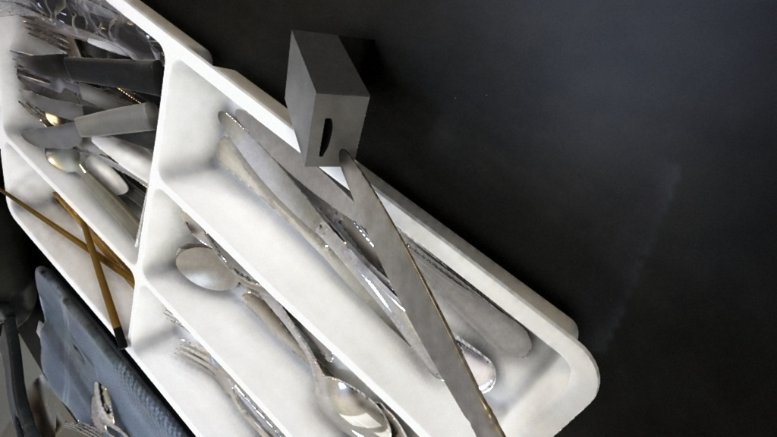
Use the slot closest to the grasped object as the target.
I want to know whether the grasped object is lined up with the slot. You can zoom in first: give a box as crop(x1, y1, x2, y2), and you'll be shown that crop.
crop(260, 70, 480, 290)
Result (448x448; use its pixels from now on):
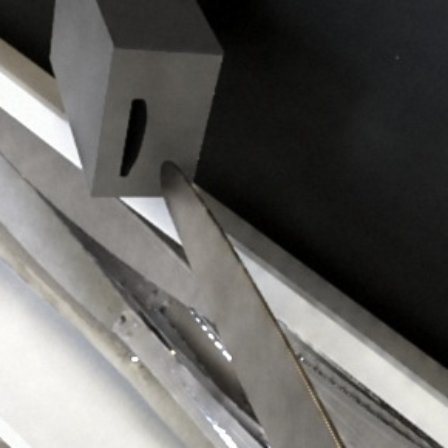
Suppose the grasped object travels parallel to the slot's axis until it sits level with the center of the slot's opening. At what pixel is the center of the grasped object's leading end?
x=159, y=161
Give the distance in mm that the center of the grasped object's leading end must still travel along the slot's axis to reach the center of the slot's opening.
2.4 mm
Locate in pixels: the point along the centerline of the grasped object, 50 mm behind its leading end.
x=253, y=334
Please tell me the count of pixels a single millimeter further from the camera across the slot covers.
4.1
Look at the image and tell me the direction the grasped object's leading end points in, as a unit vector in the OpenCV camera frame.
[-0.37, -0.65, 0.66]
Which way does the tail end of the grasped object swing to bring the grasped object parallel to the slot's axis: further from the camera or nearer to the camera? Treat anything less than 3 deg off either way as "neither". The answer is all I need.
neither
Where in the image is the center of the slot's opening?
x=134, y=139
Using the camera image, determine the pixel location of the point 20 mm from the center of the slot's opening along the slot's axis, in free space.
x=158, y=202
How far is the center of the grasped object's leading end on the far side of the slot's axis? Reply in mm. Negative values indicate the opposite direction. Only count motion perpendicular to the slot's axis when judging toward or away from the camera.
7.3
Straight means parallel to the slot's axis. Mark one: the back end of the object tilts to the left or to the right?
right
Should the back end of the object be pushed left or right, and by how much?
Left, 5°
